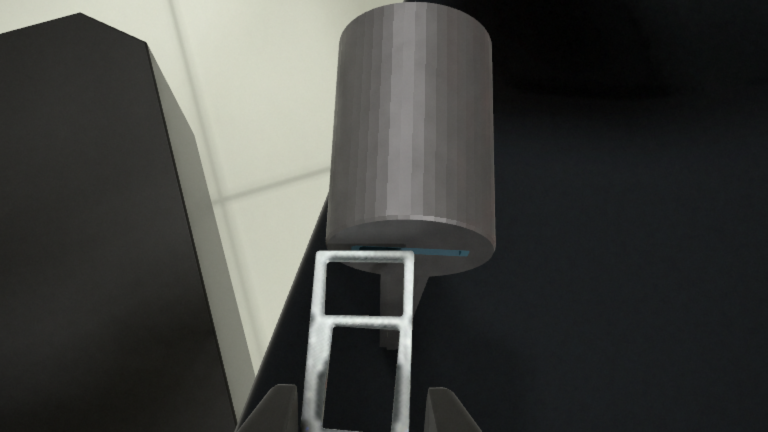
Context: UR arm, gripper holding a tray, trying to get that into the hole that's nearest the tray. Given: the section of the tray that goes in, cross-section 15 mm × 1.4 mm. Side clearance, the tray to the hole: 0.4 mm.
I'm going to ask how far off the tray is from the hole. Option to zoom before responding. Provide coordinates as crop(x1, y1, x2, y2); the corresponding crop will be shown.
crop(230, 122, 540, 432)
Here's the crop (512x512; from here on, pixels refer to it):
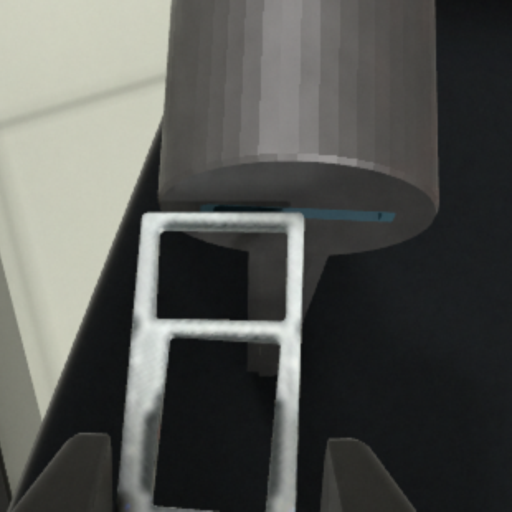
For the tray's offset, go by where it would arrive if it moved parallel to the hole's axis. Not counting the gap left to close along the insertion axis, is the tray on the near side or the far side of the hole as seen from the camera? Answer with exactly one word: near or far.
near
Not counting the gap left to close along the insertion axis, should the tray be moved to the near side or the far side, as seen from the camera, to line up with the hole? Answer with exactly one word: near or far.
far
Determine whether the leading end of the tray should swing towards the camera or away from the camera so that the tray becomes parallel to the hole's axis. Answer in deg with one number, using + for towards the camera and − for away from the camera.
-2
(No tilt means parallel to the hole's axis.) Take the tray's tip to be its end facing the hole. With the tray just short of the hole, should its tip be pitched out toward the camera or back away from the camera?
Back away from the camera
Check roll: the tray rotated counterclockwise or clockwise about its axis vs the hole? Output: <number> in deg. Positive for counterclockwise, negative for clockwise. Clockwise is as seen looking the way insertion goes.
6
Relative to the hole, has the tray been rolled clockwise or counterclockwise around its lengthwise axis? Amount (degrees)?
Counterclockwise, 6°
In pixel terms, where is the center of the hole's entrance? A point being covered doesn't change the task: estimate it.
x=297, y=212
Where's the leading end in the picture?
x=223, y=212
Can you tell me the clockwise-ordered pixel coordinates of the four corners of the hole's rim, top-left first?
x=213, y=204, x=382, y=212, x=379, y=220, x=213, y=213
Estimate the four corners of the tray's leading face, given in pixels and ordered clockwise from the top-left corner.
x=141, y=209, x=303, y=211, x=304, y=216, x=143, y=213
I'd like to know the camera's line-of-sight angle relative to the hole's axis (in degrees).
70°
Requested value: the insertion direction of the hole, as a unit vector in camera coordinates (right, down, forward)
[0.04, -0.92, 0.38]
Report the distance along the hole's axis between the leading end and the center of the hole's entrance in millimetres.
2 mm
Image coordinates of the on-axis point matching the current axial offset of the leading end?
x=297, y=234
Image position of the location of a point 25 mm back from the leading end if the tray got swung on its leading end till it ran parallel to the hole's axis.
x=209, y=495
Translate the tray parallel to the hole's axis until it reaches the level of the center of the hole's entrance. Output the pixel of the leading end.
x=224, y=190
